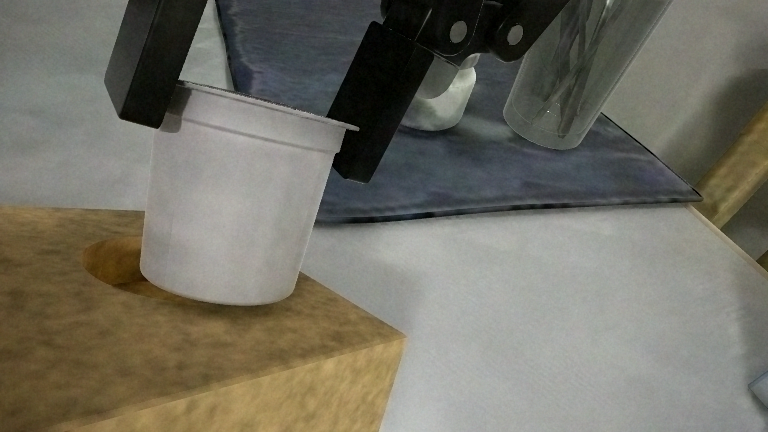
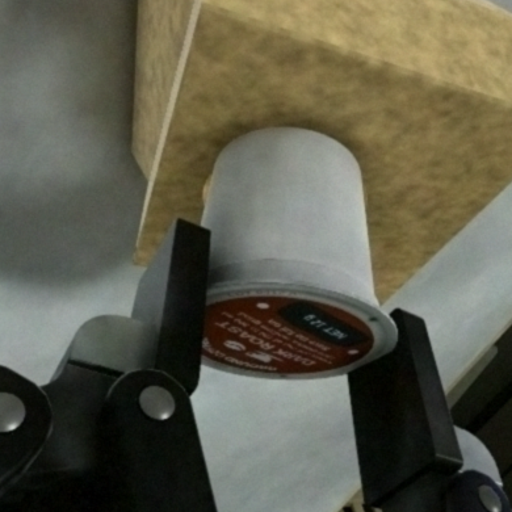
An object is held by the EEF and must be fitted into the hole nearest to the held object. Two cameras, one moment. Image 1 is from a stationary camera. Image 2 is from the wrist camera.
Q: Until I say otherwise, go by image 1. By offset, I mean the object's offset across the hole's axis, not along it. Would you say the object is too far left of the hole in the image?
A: No

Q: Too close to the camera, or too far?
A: Too close.

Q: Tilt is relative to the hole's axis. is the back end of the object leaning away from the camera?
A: yes

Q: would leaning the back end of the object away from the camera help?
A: no
